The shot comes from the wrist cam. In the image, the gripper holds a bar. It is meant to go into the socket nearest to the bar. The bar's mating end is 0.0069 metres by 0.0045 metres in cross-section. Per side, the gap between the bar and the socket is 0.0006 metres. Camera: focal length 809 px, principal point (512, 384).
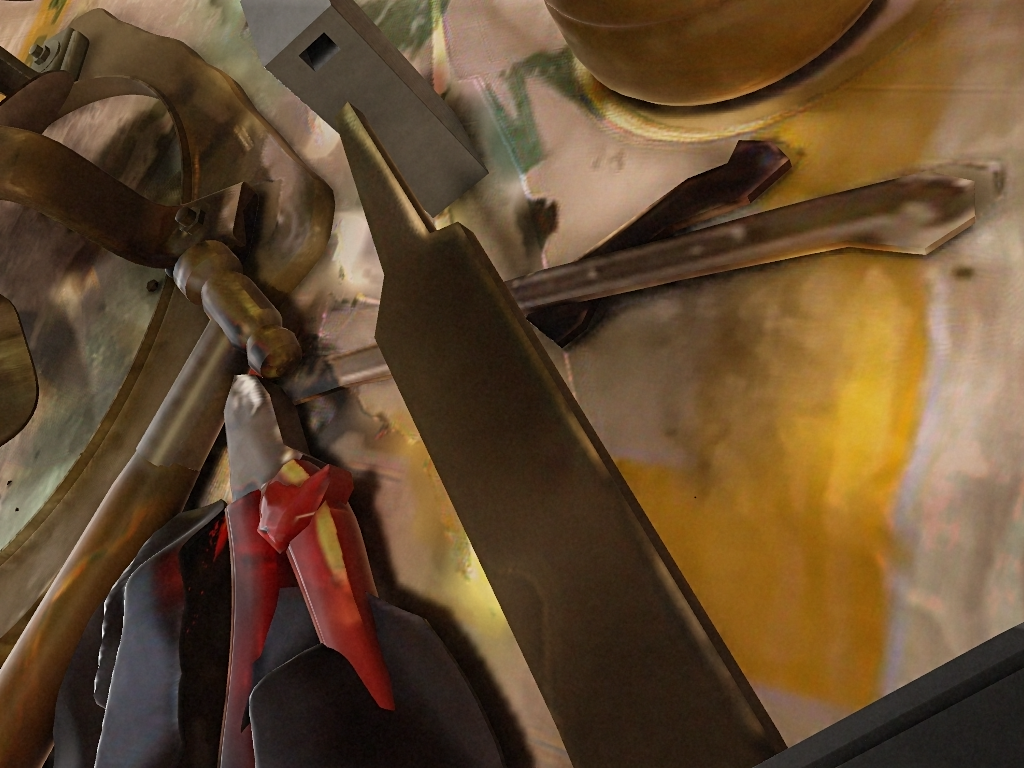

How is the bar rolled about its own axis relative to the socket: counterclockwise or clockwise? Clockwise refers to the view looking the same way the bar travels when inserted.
Counterclockwise
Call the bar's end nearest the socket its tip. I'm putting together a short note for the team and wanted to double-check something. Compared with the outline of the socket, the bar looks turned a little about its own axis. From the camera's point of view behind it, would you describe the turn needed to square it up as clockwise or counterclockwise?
Clockwise
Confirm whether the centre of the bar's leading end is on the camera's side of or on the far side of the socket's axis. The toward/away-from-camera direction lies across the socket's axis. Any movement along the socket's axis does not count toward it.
Far side
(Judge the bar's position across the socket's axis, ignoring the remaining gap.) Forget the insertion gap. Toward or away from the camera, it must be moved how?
Toward the camera
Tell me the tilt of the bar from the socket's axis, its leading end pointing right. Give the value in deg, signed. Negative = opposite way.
-0.8
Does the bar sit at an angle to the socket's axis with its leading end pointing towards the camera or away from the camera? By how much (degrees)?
Away, 0.7°
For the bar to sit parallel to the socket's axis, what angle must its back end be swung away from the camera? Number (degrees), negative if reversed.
0.7
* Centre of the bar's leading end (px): (348, 114)
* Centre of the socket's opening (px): (319, 52)
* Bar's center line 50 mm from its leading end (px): (416, 261)
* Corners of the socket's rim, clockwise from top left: (298, 55), (324, 32), (340, 49), (315, 72)
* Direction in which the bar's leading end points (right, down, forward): [-0.37, -0.73, 0.57]
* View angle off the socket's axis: 30.6°
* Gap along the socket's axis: 18.9 mm
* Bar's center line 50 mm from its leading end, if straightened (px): (413, 265)
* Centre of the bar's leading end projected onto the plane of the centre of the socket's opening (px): (328, 69)
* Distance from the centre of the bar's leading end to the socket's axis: 4.7 mm
